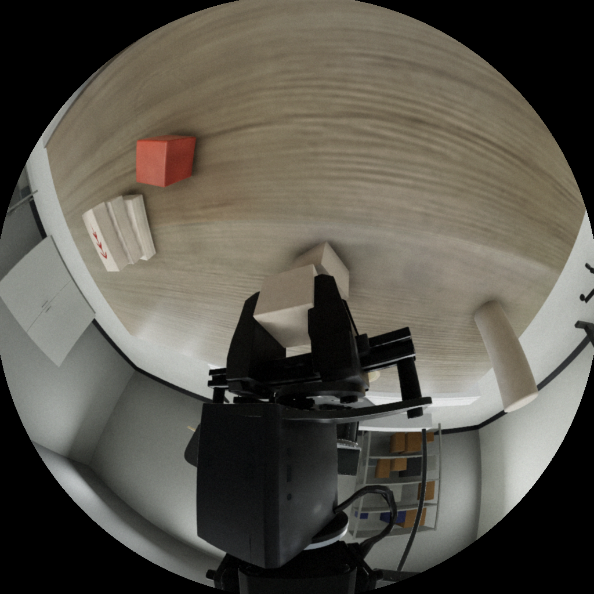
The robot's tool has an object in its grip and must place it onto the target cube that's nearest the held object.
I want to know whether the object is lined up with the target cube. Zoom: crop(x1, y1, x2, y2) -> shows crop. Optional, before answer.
crop(230, 210, 390, 370)
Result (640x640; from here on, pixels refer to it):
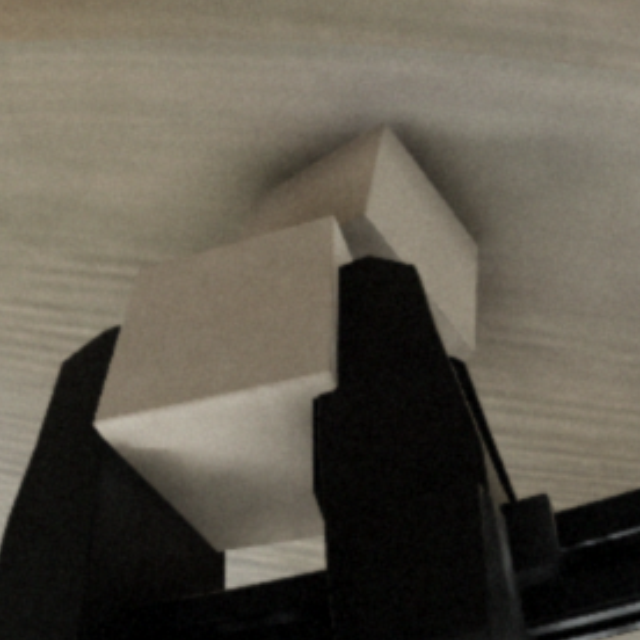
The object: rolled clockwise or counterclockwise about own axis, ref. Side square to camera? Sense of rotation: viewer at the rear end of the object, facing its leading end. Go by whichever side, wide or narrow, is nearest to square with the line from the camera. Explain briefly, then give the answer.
Across its leading end, its midline runs from (181, 340) to (367, 294)
Square to the camera, that would run from (171, 307) to (370, 328)
So it's rolled about 26° counterclockwise
Final answer: counterclockwise
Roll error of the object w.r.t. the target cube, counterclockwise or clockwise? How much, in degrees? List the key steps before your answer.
Across its leading end, its midline runs from (181, 340) to (367, 294)
Matched to the target cube, that would run from (198, 360) to (351, 271)
So it's rolled about 19° clockwise
Final answer: clockwise, 19 degrees
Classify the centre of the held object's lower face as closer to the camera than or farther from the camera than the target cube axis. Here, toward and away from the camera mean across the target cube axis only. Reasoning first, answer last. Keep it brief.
Leading end at (270, 318), target cube at (343, 325)
Gap along the axis ≈ 4.9 mm
Pushed straight on, it lands at (277, 296)
Its miss has a component of 10.8 px closer to the camera
Scale that way ≈ 5.19 px/mm
Offset = 10.8 / 5.19 = 2.1 mm
Final answer: closer
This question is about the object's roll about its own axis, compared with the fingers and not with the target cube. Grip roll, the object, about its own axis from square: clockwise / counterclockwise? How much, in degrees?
clockwise, 7 degrees
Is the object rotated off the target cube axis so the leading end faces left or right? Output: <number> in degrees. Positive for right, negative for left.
-8
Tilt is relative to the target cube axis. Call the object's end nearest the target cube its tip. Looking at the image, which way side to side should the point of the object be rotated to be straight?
Right
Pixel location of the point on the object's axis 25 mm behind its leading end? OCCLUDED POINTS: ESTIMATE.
(256, 456)
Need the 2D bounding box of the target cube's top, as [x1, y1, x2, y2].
[210, 211, 476, 417]
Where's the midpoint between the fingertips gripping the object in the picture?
(259, 337)
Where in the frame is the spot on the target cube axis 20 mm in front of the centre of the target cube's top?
(321, 423)
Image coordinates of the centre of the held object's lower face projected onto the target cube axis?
(338, 347)
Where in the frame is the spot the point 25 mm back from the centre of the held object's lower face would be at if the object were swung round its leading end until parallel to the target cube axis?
(228, 448)
